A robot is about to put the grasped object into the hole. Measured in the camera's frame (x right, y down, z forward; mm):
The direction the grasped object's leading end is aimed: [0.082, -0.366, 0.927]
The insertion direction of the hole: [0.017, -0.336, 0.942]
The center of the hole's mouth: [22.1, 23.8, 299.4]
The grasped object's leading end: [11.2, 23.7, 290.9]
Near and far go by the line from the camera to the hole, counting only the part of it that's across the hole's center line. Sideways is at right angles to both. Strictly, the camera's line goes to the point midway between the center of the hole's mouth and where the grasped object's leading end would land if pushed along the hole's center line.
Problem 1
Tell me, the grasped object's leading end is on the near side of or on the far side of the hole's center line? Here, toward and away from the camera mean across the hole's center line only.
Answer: Near side
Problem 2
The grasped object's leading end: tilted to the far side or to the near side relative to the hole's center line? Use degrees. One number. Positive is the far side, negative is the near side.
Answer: -2
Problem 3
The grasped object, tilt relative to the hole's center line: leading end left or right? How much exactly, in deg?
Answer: 4 degrees right
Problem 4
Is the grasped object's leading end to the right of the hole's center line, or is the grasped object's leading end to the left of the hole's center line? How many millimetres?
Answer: 10.4 mm left
